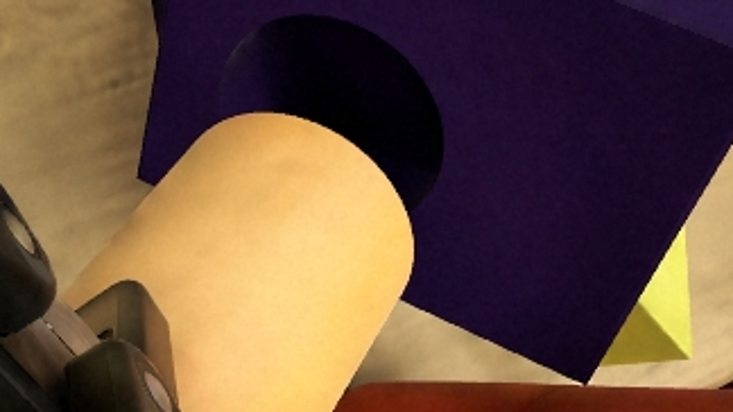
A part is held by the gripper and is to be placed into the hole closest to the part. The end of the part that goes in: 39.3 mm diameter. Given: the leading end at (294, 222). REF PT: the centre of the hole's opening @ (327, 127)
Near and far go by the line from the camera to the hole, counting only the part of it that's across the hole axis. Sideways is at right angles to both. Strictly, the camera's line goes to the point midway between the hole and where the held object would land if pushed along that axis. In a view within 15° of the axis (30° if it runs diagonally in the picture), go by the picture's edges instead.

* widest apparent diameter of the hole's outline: 242 px
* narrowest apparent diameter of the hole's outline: 193 px
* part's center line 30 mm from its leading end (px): (205, 346)
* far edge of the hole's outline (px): (275, 202)
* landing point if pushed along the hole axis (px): (358, 129)
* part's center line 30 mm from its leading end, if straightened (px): (208, 347)
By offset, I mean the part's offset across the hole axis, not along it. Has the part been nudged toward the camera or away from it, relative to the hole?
Toward it
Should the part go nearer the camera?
No
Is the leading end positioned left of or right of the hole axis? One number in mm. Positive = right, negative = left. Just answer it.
4.4
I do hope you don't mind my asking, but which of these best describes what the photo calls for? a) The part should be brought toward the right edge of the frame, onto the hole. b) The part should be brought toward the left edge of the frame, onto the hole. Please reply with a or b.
b
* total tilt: 1 degree
